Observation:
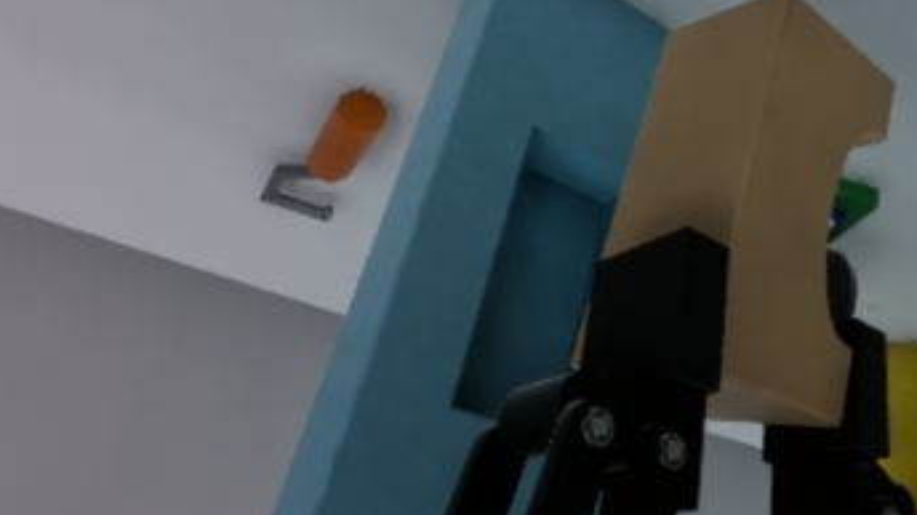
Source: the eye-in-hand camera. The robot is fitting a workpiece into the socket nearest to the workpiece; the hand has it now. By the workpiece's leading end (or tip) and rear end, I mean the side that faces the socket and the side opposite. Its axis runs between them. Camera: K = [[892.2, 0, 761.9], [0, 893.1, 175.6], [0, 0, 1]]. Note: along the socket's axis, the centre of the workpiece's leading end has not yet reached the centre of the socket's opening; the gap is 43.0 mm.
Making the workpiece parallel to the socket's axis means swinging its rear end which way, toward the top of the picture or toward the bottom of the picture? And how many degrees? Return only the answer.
up, 8.8°
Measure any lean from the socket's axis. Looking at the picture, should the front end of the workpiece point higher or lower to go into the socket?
lower
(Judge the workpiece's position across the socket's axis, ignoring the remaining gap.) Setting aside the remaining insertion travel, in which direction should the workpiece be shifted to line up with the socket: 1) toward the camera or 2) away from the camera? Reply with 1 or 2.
2
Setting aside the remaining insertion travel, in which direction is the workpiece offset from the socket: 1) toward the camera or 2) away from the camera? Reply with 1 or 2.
1
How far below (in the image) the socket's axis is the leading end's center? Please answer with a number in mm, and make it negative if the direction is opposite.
-1.4
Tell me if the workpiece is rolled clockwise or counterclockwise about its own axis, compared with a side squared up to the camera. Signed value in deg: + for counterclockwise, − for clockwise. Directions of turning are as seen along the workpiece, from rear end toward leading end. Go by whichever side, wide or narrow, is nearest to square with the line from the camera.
-30.9
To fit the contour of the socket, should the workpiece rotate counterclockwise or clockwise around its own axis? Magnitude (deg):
clockwise, 0.1°
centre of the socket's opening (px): [560, 281]
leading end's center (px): [685, 222]
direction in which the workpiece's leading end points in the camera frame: [-0.73, 0.15, 0.67]
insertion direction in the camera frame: [-0.68, 0.29, 0.67]
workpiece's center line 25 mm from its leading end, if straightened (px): [789, 179]
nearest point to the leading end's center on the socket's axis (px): [694, 227]
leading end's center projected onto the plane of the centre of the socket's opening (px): [551, 277]
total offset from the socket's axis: 2.1 mm
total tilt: 8.8°
